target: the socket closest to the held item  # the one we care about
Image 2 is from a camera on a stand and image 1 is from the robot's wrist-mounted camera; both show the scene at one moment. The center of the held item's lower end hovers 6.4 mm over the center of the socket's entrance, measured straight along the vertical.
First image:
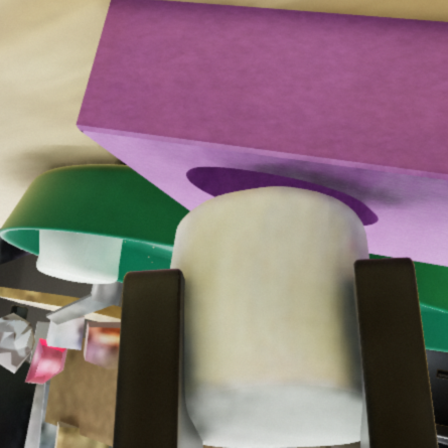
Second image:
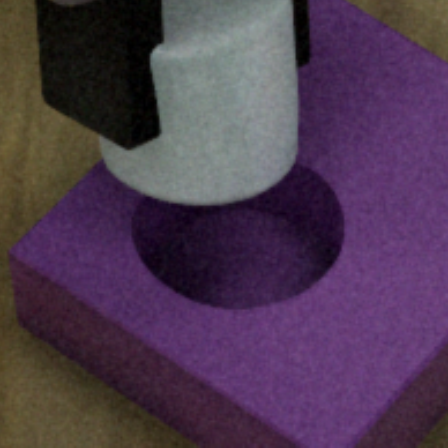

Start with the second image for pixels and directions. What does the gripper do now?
Tilt the held item's tail end 22 degrees toward the viewer, pivoting on its leading end. Shift the held item 4.9 mm to the right and 7.6 mm toward the viewer. Then push it straight in.
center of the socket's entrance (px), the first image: (280, 198)
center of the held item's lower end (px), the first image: (272, 228)
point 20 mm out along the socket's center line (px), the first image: (253, 323)
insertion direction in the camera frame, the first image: [0.21, -0.95, 0.24]
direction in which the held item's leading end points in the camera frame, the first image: [0.00, -0.84, 0.55]
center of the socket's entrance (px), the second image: (237, 228)
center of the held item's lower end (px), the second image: (201, 165)
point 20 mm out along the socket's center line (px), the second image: (233, 152)
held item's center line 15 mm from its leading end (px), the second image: (196, 81)
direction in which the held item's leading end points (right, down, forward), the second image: [0.00, 0.87, 0.50]
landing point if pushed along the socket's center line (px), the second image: (203, 189)
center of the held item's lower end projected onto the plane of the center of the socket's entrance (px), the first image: (281, 186)
